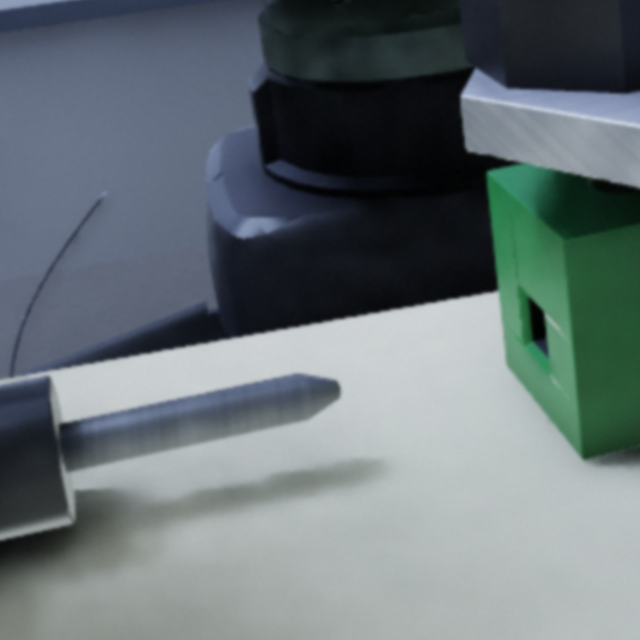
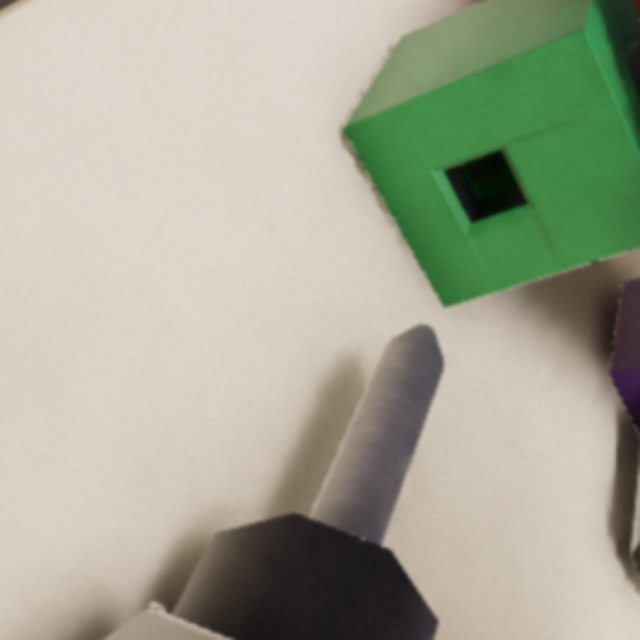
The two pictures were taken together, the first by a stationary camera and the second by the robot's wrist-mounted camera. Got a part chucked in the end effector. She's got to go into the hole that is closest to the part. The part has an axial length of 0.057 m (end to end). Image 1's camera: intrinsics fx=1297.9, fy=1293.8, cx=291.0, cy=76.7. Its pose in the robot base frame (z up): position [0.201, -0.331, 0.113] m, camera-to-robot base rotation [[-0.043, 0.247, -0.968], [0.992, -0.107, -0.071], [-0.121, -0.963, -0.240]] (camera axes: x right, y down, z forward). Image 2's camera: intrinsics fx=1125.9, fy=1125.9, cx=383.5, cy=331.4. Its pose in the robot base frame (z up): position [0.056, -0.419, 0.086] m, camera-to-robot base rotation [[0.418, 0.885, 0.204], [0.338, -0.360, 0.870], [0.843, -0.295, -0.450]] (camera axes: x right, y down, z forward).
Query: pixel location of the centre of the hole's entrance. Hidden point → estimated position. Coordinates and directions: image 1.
(536,329)

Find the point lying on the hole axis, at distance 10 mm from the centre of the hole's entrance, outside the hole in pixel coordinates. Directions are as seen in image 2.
(463,242)

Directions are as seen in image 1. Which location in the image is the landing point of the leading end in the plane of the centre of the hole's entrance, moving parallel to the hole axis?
(540,343)

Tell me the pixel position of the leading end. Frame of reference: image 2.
(424,332)

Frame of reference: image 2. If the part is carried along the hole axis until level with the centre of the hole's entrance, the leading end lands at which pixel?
(475,201)

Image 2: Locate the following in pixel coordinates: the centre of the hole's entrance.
(484,190)

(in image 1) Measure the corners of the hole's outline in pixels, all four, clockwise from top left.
(523,292), (544,314), (549,368), (528,344)

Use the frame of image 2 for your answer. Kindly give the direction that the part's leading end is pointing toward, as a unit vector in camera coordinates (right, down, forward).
[0.25, -0.55, 0.80]

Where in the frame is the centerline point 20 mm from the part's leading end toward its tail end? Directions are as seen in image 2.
(358,499)

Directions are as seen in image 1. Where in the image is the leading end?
(340,388)

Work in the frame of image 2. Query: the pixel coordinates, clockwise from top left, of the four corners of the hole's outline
(440,174), (499,151), (527,205), (469,227)

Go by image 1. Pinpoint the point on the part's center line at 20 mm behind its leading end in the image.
(152,429)

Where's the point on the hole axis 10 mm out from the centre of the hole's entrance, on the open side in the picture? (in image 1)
(448,349)
